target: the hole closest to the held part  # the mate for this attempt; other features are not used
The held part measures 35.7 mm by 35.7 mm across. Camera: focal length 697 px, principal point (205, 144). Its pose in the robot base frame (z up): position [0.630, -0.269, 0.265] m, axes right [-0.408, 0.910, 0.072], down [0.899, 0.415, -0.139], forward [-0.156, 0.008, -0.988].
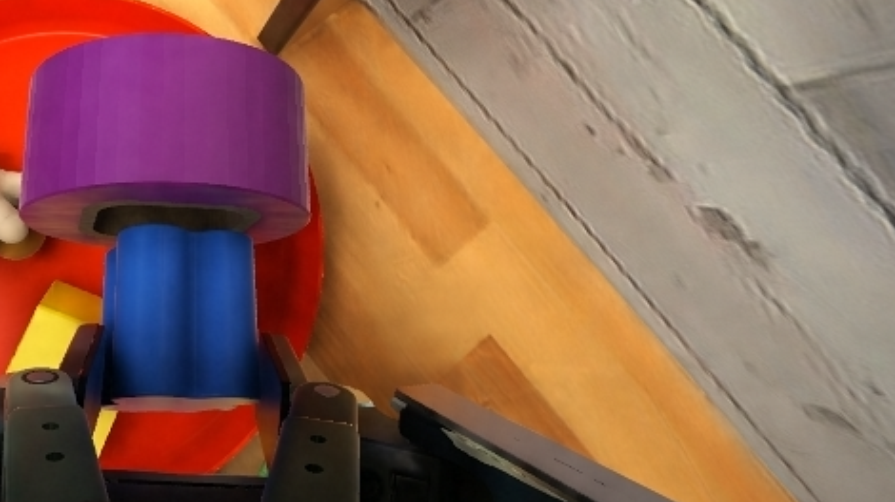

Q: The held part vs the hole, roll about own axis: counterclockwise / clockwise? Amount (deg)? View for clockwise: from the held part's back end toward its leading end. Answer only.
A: 5.6 degrees clockwise
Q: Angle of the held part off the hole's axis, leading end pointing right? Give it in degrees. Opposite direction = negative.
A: -0.5
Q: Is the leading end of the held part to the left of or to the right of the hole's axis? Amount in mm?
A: 3.1 mm right
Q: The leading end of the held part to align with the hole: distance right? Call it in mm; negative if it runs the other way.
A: -3.1
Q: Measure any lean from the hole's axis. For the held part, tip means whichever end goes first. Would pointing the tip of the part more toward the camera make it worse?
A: No
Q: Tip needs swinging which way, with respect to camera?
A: Toward the camera.
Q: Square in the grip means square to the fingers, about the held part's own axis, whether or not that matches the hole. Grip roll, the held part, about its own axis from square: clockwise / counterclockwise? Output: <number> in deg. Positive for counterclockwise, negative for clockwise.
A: -15.0
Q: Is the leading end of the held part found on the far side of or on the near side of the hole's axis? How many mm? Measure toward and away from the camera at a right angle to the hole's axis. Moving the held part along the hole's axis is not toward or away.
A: Can't tell exactly from this view: somewhere between 2.0 mm to the far side and 12.0 mm to the far side. I'd look again from closer, or from another side.
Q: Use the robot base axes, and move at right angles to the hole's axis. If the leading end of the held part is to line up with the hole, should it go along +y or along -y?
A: -y
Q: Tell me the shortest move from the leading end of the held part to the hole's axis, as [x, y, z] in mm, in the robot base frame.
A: [0.2, -3.4, 6.1]
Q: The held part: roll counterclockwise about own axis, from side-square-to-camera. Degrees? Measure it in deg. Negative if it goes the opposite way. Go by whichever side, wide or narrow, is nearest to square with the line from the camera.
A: -16.1
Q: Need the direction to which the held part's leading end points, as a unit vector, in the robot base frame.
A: [-0.87, -0.38, -0.31]
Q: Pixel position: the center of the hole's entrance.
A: (166, 224)
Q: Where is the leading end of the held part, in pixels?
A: (177, 247)
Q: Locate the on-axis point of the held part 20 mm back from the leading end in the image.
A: (177, 323)
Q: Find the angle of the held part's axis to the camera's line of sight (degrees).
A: 72.2
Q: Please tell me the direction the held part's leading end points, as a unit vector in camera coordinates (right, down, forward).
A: [-0.02, -0.90, 0.44]
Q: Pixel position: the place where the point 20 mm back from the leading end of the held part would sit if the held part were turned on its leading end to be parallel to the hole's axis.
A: (176, 324)
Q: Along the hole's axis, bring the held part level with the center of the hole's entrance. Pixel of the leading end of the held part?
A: (177, 229)
